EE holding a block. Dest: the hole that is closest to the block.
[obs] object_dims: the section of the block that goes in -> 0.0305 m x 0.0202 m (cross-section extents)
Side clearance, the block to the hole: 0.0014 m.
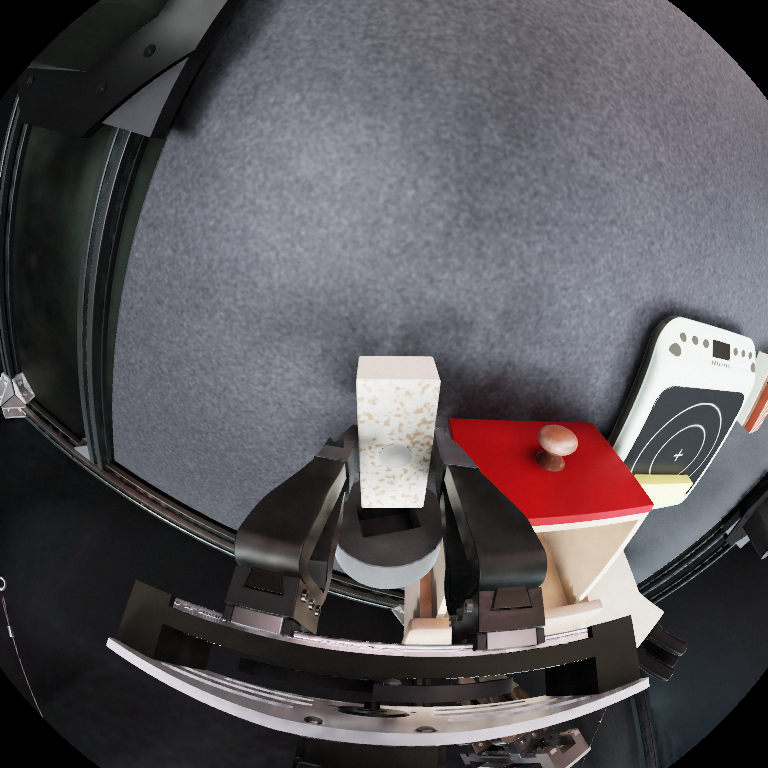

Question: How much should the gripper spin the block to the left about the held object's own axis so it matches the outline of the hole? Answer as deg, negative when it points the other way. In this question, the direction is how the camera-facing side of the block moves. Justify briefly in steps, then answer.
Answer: Across its leading end, its midline runs from (362, 493) to (421, 492)
Matched to the hole, that would run from (362, 498) to (420, 488)
So it's rolled about 12° to the left
So: -12
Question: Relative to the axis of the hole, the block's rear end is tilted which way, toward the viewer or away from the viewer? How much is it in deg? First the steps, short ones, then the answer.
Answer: Leading end at (392, 493)
50 mm back along its center line: (395, 415)
If it were straight, that would be at (395, 416)
The difference has a component of 0.5 px away from the viewer
At about 1.43 px/mm, that's 0.5 / 1.43 = 0.3 mm
Its rear end leans asin(0.3 / 50) = 0° that way
So: 0 degrees
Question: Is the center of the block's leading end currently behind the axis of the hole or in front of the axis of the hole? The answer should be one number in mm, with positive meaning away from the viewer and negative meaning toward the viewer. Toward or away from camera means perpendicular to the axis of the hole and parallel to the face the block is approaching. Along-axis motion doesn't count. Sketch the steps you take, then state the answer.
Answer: Leading end at (392, 493), hole at (387, 516)
Gap along the axis ≈ 24.8 mm
Pushed straight in, it lands at (390, 520)
Its miss has a component of 4.0 px toward the viewer
Scale that way ≈ 1.39 px/mm
Offset = 4.0 / 1.39 = 2.9 mm
So: -2.9
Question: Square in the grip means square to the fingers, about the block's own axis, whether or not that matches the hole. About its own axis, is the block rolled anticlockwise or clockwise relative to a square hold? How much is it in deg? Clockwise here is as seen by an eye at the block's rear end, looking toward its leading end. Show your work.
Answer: Across its leading end, its midline runs from (362, 493) to (421, 492)
Square in the fingers, that would run from (362, 491) to (421, 494)
So it's rolled about 5° anticlockwise
So: Anticlockwise, 5 degrees
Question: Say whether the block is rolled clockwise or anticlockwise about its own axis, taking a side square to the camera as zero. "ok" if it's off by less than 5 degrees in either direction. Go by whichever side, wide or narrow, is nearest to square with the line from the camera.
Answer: ok
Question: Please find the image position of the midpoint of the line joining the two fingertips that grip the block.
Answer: (395, 426)
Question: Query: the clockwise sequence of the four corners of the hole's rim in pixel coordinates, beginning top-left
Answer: (355, 505), (410, 496), (421, 526), (362, 537)
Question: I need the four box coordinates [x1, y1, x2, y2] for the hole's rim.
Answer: [355, 496, 421, 537]
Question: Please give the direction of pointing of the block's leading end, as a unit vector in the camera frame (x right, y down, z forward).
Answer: [-0.01, 0.86, 0.51]
